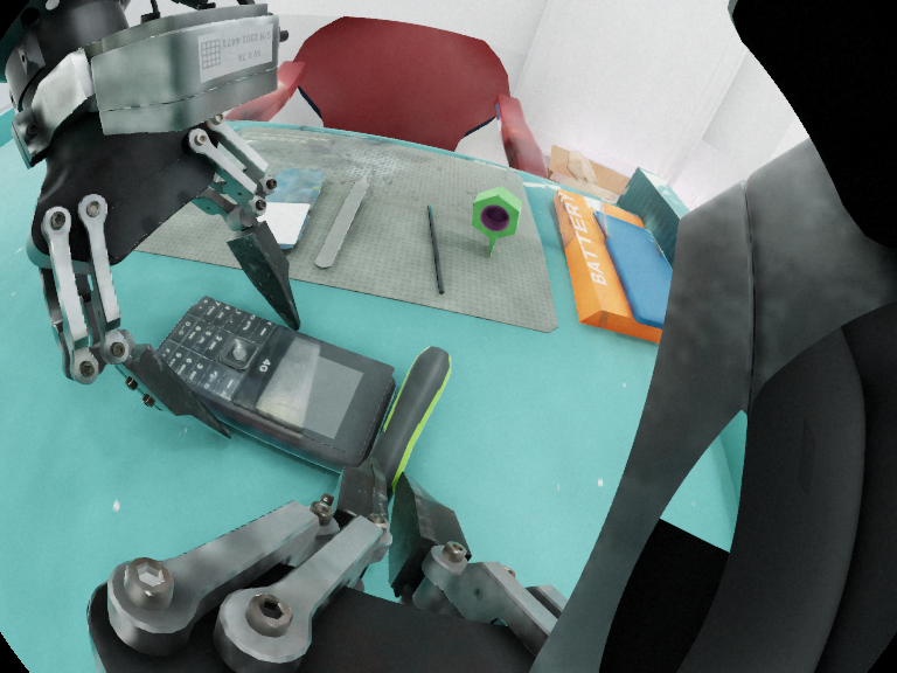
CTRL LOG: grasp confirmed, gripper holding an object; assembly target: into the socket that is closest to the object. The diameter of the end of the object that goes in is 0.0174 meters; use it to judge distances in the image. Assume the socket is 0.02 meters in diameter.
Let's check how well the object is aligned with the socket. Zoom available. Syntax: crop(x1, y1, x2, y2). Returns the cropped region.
crop(240, 100, 640, 500)
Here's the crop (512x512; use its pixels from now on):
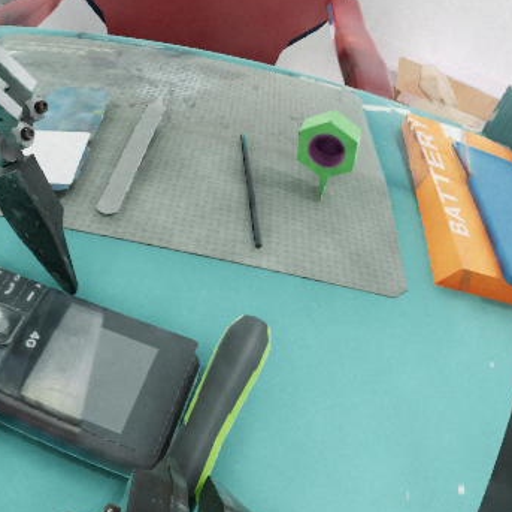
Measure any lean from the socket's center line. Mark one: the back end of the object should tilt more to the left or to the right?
right
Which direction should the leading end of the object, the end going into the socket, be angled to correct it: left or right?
left
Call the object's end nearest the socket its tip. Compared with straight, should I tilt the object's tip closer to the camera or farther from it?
Farther from the camera.
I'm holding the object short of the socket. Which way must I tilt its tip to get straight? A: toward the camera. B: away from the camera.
B
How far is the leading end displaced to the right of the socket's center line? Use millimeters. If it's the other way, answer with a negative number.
1
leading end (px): [256, 322]
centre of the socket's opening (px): [326, 151]
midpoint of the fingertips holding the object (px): [185, 473]
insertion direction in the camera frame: [0.28, -0.69, 0.67]
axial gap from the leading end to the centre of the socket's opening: 135 mm
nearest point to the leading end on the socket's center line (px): [254, 320]
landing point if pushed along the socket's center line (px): [327, 152]
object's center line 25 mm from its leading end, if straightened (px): [233, 376]
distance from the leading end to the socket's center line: 1 mm
